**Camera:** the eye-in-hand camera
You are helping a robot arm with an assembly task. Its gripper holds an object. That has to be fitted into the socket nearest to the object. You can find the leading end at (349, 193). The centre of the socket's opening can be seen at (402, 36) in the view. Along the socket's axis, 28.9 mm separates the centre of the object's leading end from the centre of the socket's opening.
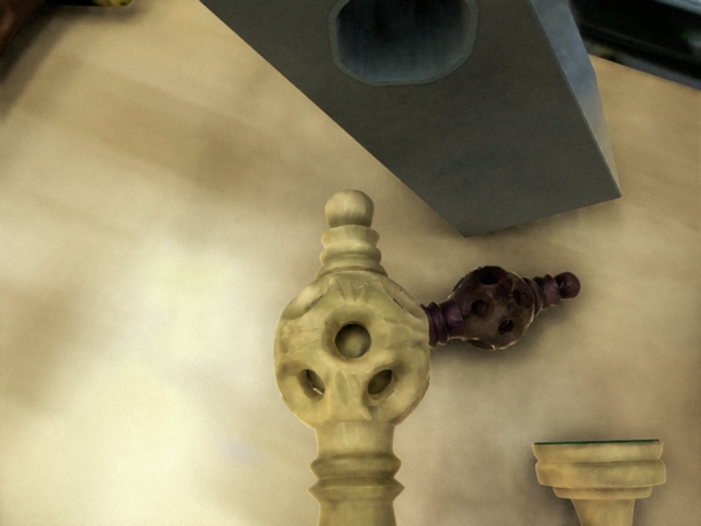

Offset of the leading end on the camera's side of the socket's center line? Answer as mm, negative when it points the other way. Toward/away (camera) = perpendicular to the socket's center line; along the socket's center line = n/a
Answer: -2
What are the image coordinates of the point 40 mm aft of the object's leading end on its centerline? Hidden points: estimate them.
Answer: (358, 464)
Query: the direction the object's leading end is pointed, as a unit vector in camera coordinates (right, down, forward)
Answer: [-0.03, -0.92, 0.39]
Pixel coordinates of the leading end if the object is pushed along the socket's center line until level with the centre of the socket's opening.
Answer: (346, 47)
